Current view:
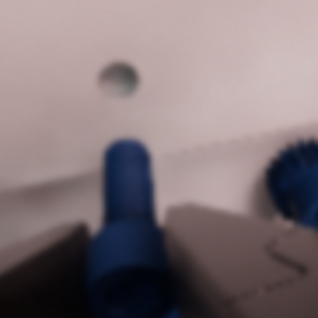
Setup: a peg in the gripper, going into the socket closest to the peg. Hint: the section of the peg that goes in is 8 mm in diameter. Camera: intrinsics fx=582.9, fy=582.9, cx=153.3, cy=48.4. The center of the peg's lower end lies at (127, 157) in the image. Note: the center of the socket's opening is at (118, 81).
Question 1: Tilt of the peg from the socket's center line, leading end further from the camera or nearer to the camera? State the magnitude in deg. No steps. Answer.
nearer, 4 degrees
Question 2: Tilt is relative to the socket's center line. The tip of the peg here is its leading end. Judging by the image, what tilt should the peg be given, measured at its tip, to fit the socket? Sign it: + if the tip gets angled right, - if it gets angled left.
-4°
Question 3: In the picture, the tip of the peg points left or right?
right
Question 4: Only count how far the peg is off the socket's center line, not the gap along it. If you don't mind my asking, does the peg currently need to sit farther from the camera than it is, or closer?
farther
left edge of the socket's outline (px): (97, 85)
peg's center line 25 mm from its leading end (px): (132, 278)
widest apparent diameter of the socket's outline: 41 px
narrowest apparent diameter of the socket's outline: 35 px
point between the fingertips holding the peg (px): (138, 237)
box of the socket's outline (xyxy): [97, 63, 138, 99]
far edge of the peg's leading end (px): (129, 175)
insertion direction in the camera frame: [-0.13, -0.42, 0.90]
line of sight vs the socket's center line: 28 degrees
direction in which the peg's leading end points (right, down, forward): [-0.07, -0.49, 0.87]
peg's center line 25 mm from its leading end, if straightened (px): (143, 266)
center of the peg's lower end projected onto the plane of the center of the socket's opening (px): (114, 74)
